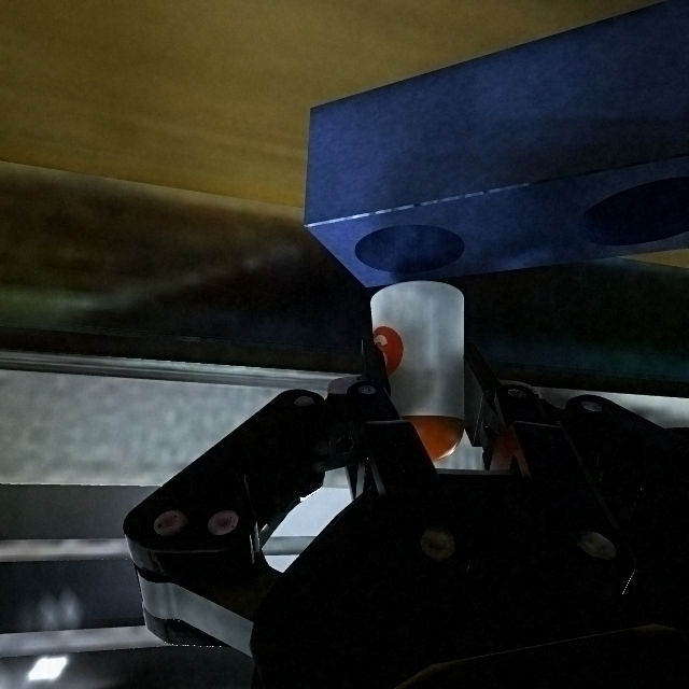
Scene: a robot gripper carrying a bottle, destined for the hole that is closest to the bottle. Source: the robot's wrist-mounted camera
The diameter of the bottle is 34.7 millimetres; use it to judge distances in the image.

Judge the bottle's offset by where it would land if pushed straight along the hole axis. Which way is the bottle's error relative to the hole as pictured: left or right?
Right
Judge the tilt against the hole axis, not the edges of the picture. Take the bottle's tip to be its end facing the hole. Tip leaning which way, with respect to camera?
Away from the camera.
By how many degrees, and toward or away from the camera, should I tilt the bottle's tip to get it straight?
4 degrees, toward the camera.
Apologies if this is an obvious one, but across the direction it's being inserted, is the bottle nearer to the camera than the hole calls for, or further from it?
further
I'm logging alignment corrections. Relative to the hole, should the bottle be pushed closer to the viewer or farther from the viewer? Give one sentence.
It should be pushed closer to the viewer.
